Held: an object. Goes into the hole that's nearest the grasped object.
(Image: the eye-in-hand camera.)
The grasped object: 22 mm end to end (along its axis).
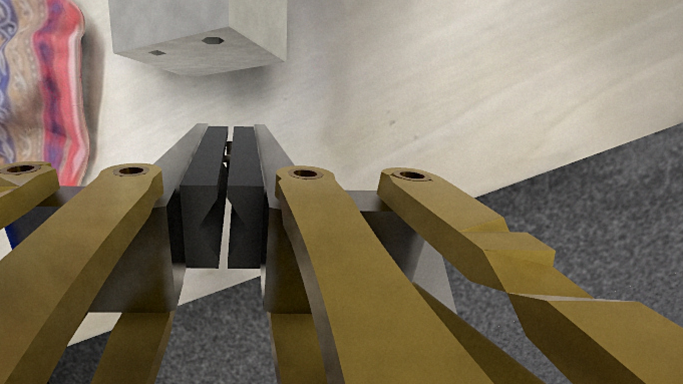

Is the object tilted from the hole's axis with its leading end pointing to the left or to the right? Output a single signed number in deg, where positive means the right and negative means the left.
+1

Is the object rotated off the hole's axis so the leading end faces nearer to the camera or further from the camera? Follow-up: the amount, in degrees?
further, 2 deg

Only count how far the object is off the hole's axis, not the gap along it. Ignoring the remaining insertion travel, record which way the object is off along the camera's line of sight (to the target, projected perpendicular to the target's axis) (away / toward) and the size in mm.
Away, 1.9 mm
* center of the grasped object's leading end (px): [230, 141]
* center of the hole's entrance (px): [213, 40]
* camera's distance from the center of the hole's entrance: 14.1 cm

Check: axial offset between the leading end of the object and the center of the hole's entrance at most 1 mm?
no
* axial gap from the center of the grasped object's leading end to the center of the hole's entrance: 34.7 mm
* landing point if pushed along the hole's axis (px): [228, 42]
